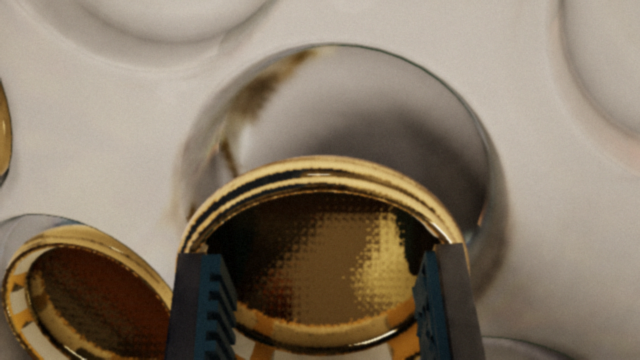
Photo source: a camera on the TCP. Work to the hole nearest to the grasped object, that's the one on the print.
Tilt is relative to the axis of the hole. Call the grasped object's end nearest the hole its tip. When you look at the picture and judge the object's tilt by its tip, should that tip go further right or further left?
The tip should go further right.
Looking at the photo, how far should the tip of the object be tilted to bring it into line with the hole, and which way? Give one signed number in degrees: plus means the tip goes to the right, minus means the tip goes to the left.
15°
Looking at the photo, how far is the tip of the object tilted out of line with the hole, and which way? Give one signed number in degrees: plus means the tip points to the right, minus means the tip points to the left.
-15°
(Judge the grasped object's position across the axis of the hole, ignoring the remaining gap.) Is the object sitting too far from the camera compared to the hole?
Yes
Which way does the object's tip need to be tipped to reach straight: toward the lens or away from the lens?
Away from the lens, by 5°.
